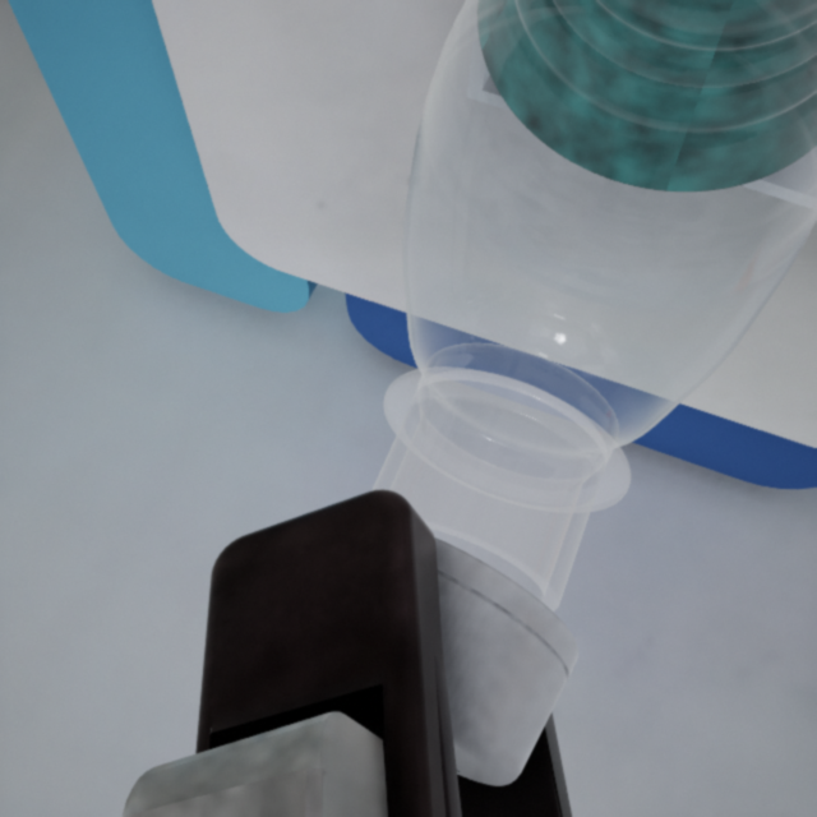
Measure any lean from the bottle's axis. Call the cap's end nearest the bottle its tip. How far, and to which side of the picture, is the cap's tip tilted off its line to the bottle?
6° to the right
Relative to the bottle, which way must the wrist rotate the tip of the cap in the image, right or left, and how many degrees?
Left, 6 degrees
